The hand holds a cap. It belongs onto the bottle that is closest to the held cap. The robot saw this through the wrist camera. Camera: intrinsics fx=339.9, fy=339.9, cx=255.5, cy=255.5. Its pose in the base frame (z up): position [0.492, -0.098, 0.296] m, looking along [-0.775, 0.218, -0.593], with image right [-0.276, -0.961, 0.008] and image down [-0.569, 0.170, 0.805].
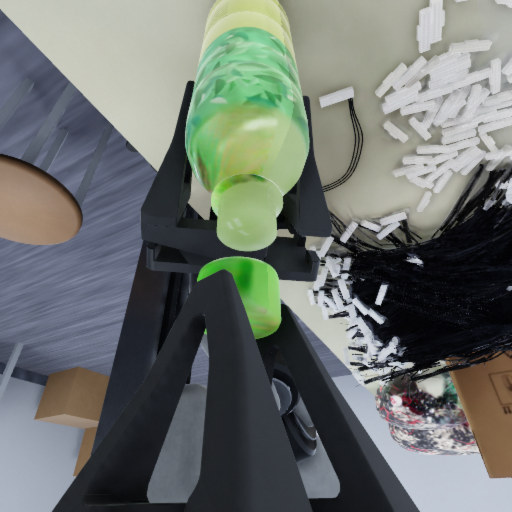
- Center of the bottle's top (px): [246, 233]
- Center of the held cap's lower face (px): [238, 278]
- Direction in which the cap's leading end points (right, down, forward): [-0.01, -0.82, 0.57]
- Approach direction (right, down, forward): [-0.01, -0.80, 0.59]
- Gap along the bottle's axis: 20 mm
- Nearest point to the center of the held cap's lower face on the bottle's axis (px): [246, 274]
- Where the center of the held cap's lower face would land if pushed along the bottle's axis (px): [239, 237]

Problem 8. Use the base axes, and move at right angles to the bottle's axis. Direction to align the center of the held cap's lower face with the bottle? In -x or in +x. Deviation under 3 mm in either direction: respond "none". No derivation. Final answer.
none

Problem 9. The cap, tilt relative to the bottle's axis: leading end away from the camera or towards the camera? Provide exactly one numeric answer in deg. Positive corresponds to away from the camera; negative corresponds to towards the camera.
-2

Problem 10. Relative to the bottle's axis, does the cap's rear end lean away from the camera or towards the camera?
Away

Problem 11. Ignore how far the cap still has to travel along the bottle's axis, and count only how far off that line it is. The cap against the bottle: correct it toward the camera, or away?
toward the camera

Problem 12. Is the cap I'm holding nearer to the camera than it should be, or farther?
It's farther than it should be.

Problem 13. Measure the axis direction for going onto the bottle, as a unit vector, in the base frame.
[0.00, 0.00, -1.00]

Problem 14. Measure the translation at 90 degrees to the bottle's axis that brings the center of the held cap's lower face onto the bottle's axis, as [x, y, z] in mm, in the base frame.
[1.9, -3.8, 0.0]

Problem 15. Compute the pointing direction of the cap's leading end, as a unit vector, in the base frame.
[0.03, -0.01, -1.00]
